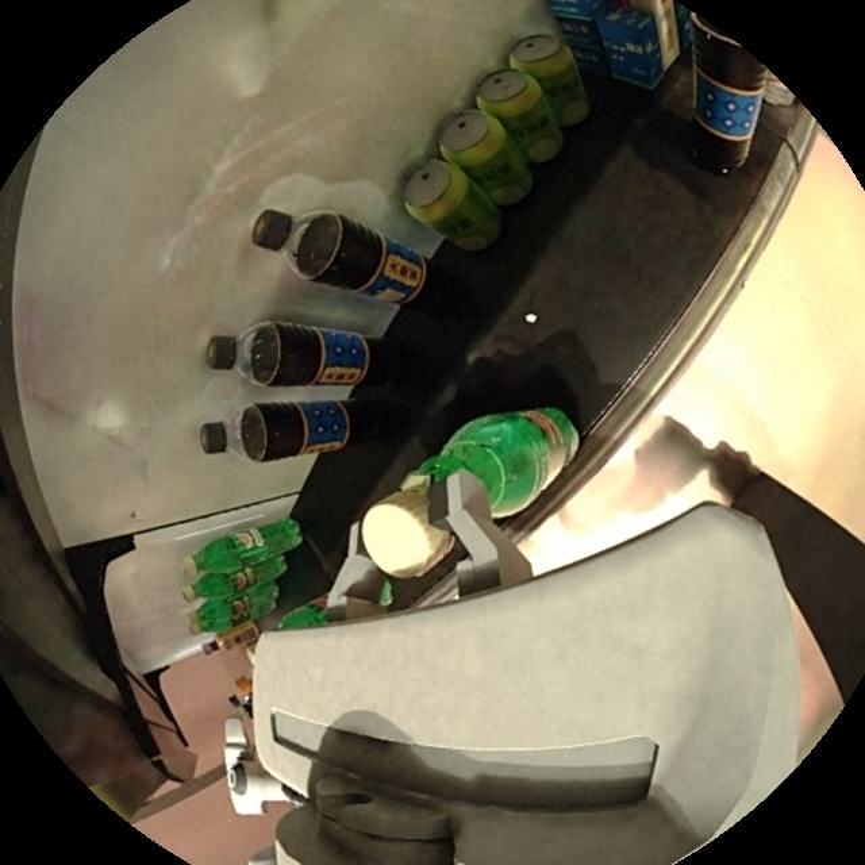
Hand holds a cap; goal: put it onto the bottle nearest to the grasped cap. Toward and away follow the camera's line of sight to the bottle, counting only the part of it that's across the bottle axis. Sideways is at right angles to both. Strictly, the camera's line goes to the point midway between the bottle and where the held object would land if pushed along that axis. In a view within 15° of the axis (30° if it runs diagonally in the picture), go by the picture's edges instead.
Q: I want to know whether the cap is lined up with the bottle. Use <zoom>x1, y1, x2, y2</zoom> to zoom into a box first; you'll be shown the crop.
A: <zoom>360, 470, 510, 620</zoom>
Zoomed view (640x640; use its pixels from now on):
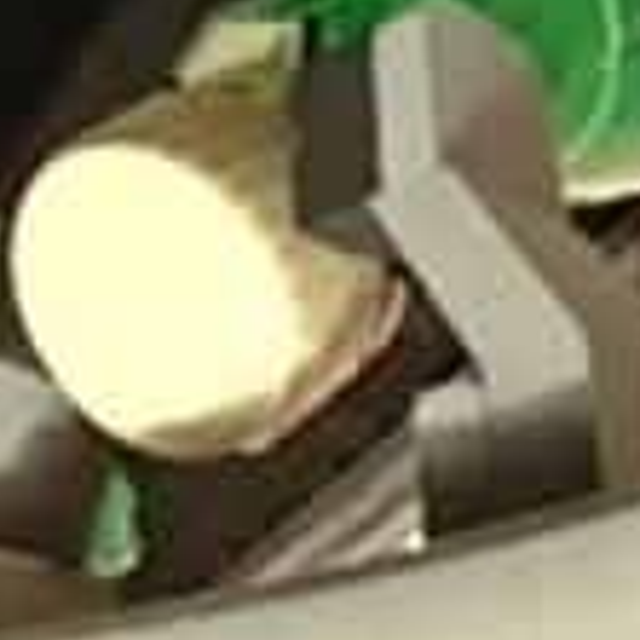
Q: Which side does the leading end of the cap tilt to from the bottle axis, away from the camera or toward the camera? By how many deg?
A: away, 2 degrees
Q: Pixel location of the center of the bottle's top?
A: (271, 128)
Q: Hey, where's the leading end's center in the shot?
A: (260, 231)
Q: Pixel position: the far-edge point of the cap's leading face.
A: (151, 281)
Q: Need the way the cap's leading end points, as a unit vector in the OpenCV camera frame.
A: [0.50, -0.13, 0.86]
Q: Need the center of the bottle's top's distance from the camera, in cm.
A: 14.2 cm
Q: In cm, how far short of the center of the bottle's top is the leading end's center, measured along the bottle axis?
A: 0.87 cm
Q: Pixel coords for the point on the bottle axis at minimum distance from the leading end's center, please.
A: (217, 152)
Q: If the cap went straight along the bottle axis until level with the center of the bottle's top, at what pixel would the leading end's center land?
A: (311, 203)
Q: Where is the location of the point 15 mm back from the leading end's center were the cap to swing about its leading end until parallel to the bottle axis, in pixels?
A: (158, 286)
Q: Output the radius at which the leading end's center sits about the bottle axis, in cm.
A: 0.83 cm
